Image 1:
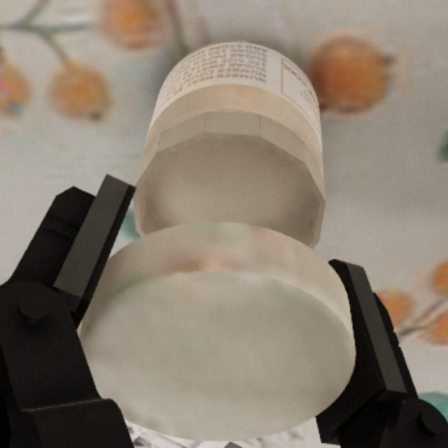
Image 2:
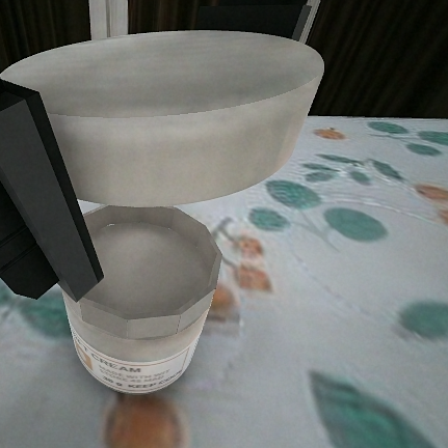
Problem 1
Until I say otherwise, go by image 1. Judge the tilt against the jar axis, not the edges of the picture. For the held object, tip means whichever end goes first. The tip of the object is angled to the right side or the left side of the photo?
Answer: It is angled to the left side.

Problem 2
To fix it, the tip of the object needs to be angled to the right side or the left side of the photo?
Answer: It needs to be angled to the right side.

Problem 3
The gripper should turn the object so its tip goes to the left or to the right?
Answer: So the tip goes to the right.

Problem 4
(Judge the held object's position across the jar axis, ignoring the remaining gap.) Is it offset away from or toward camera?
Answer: Toward

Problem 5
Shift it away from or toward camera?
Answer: Away
